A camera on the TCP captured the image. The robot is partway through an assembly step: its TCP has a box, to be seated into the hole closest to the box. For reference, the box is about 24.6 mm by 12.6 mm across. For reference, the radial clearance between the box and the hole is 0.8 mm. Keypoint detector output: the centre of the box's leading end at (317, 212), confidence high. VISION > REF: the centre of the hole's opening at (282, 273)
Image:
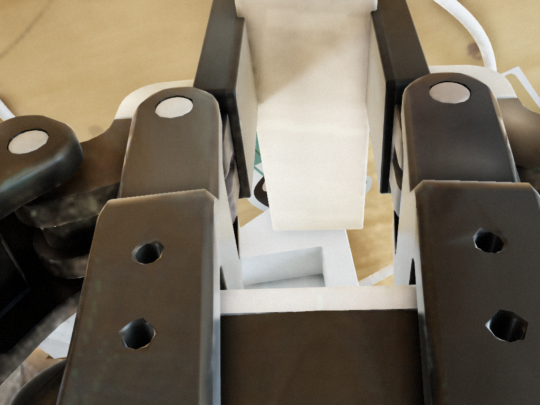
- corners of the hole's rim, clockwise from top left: (235, 259), (322, 246), (330, 288), (239, 302)
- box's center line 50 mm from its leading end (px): (310, 75)
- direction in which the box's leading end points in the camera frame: [0.10, 0.58, 0.81]
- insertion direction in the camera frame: [0.09, 0.56, 0.82]
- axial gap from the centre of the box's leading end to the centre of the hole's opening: 1.52 cm
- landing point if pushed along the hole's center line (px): (318, 239)
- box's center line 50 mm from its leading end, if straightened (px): (312, 80)
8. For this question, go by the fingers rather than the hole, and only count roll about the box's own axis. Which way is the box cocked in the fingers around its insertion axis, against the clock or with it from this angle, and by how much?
With the clock, 2°
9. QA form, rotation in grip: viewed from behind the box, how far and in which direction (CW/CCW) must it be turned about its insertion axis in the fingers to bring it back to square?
2° CCW
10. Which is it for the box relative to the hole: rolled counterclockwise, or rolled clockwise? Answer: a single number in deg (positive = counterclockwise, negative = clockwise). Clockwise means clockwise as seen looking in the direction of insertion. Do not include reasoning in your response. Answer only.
-9
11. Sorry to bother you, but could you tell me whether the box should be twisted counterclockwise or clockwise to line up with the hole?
Counterclockwise
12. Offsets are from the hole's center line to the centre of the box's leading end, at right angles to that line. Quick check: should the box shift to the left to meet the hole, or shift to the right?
It should shift to the left.
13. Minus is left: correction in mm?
-11.7 mm
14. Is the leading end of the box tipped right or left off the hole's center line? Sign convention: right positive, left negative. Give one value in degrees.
0
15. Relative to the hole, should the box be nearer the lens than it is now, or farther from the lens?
Nearer
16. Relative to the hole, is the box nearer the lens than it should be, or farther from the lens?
Farther
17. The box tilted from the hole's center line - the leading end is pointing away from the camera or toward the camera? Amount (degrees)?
toward, 2 deg
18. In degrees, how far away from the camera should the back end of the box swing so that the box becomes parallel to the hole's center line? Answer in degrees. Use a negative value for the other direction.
-2
